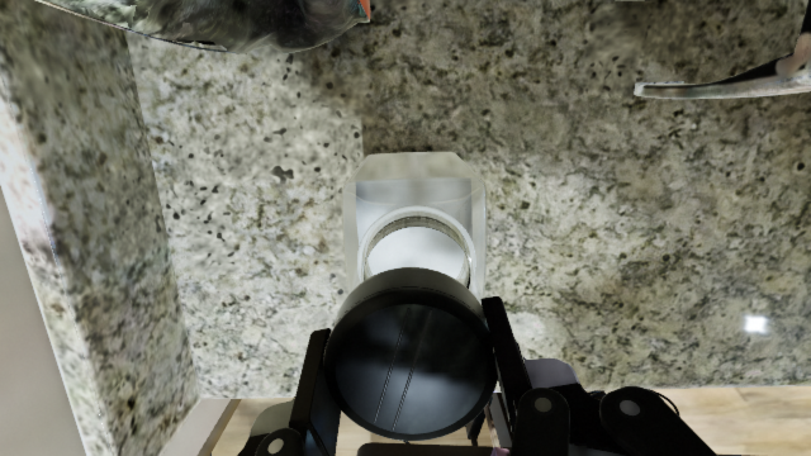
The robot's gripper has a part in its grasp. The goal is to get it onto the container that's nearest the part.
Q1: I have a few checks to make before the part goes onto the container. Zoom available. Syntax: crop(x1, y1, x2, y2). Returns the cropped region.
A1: crop(290, 170, 560, 440)
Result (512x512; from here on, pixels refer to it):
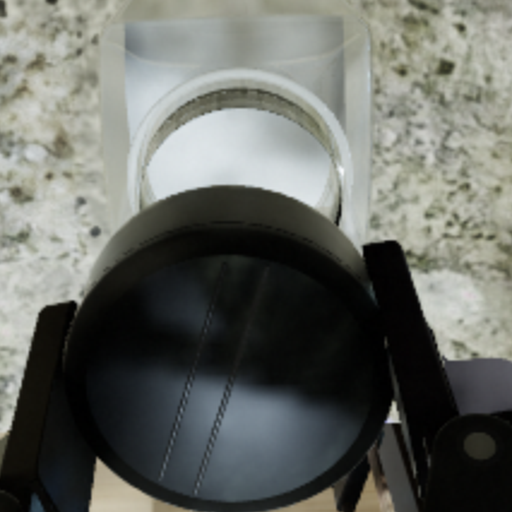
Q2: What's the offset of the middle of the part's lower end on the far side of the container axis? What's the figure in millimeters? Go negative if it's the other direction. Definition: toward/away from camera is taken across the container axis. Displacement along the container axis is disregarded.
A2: +8
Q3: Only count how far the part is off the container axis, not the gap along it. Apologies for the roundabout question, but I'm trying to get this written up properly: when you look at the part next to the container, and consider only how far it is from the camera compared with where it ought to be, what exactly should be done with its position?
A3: Move it closer to the camera
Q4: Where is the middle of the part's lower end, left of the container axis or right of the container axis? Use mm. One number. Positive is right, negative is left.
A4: -3
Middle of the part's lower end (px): (230, 319)
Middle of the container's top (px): (240, 205)
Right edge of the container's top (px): (349, 201)
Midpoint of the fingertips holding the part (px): (228, 302)
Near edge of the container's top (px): (237, 101)
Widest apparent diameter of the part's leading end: 293 px
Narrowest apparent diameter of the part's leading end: 256 px
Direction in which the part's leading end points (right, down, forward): [0.02, -0.29, 0.96]
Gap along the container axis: 34 mm
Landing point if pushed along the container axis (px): (228, 237)
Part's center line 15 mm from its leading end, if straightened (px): (230, 367)
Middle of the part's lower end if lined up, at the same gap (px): (245, 280)
